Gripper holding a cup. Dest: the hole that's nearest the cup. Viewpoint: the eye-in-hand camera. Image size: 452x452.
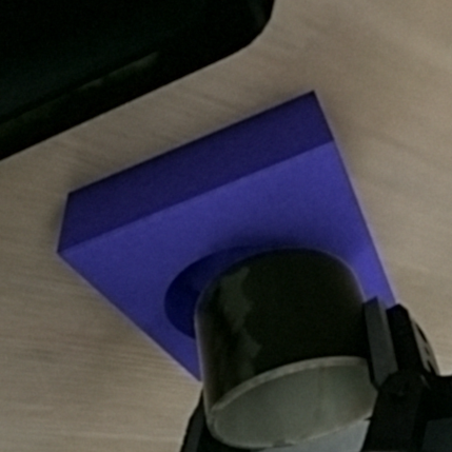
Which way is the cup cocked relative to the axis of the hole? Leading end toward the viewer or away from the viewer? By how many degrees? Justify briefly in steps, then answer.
If it were straight, the cup would be seen about 53° from end-on
It's seen about 56° from end-on
Its tail end leans 56 - 53 = 3° away from the viewer, so its leading end points toward the viewer
=> toward, 3°
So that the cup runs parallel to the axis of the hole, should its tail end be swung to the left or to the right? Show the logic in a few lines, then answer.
Leading end at (275, 291)
30 mm back along its center line: (293, 368)
If it were straight, that would be at (290, 366)
The difference has a component of 2.7 px to the right
At about 3.17 px/mm, that's 2.7 / 3.17 = 0.9 mm
Its tail end leans asin(0.9 / 30) = 2° that way, so its leading end points to the left
=> left
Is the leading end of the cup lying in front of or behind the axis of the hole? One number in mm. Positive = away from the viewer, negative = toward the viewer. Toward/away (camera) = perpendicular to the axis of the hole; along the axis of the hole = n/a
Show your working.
Leading end at (275, 291), hole at (245, 299)
Gap along the axis ≈ 9.7 mm
Pushed straight in, it lands at (271, 270)
Its miss has a component of 24.3 px toward the viewer
Scale that way ≈ 1.65 px/mm
Offset = 24.3 / 1.65 = 14.7 mm
=> -14.7
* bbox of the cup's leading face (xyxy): [201, 243, 345, 330]
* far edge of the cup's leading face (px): (279, 328)
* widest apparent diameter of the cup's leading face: 147 px
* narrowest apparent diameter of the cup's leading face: 82 px
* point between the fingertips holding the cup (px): (303, 365)
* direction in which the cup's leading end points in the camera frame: [-0.21, -0.71, 0.67]
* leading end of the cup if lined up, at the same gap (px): (248, 320)
